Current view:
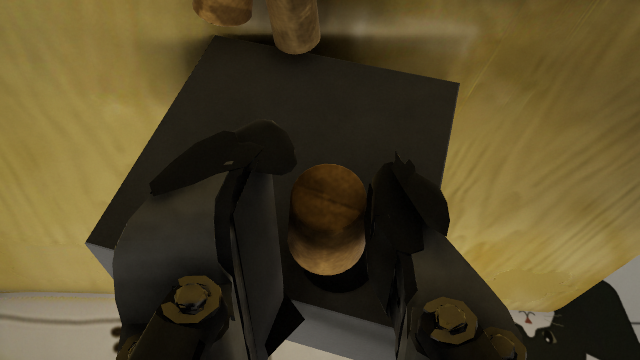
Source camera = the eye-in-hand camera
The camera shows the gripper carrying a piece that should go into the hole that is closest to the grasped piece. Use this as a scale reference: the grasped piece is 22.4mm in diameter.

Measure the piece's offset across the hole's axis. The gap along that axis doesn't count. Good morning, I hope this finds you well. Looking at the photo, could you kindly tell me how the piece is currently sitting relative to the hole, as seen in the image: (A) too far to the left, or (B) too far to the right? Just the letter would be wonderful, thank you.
A
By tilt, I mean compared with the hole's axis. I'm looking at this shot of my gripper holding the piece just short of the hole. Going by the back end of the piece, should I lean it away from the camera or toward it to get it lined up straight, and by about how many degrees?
Away from the camera, 11°
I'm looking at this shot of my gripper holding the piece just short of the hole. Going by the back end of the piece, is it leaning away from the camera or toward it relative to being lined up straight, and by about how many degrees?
Toward the camera, 11°
